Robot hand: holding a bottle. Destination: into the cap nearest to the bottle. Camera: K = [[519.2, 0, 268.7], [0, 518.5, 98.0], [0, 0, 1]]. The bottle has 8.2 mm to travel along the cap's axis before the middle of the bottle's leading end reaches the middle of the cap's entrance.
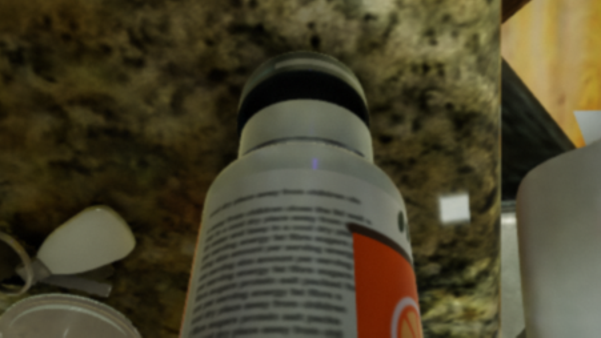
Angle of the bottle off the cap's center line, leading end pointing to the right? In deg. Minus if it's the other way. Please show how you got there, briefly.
Leading end at (305, 144)
50 mm back along its center line: (300, 323)
If it were straight, that would be at (310, 287)
The difference has a component of 10.6 px to the left
At about 4.82 px/mm, that's 10.6 / 4.82 = 2.2 mm
Its rear end leans asin(2.2 / 50) = 3° that way, so its leading end points to the right
Final answer: 3
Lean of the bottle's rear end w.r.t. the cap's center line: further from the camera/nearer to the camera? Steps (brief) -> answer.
If it were straight, the bottle would be seen about 35° from end-on
It's seen about 50° from end-on
Its rear end leans 50 - 35 = 15° further from the camera, so its leading end points nearer to the camera
Final answer: Further
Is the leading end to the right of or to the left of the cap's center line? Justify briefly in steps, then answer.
Leading end at (305, 144), cap at (302, 129)
Gap along the axis ≈ 8.2 mm
Pushed straight in, it lands at (305, 128)
Its miss has a component of 2.2 px to the right
Scale that way ≈ 3.37 px/mm
Offset = 2.2 / 3.37 = 0.7 mm
Final answer: Right
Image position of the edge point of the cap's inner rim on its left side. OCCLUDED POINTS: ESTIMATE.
(240, 131)
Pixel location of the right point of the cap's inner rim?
(366, 128)
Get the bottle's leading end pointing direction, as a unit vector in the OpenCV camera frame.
[0.07, -0.71, 0.70]
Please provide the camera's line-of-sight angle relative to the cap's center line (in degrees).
33°
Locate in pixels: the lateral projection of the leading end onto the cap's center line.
(303, 145)
